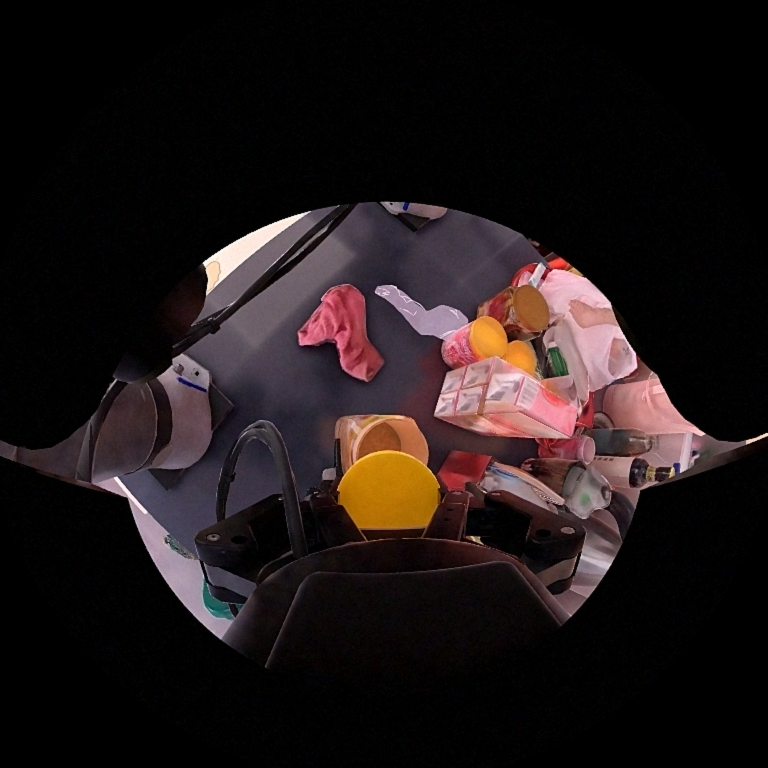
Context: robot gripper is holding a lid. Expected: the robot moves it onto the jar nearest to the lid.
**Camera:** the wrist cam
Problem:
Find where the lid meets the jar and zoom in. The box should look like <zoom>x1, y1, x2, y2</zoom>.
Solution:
<zoom>260, 350, 470, 560</zoom>
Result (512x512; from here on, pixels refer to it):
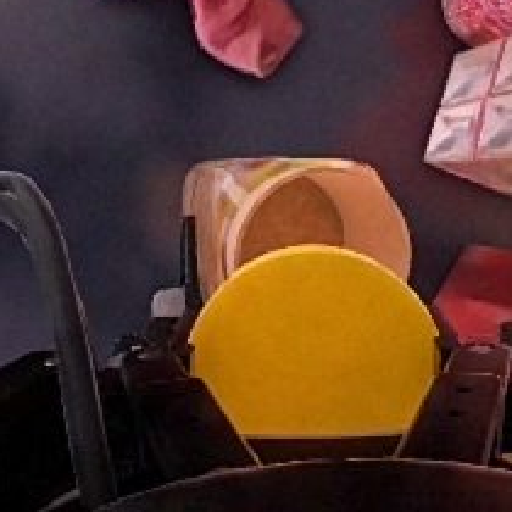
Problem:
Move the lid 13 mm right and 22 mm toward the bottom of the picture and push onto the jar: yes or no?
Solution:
No. That move goes the wrong way. Swing the lid's back end 16 degrees right, pivoting on its leading end. Move the lid 13 mm right and 22 mm toward the top of the picture. Then guide it straight on.
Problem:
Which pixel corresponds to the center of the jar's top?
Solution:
[326, 259]
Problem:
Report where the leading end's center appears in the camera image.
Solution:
[313, 362]
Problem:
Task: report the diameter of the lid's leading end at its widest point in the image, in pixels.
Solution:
239
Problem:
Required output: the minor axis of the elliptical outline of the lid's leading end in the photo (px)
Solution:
224
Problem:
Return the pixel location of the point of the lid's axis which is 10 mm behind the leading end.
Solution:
[314, 372]
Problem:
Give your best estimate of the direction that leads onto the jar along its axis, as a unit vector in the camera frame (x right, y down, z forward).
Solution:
[-0.28, 0.12, 0.95]
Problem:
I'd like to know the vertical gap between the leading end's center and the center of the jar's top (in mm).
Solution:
29
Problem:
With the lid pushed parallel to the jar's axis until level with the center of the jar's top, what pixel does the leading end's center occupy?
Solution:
[282, 335]
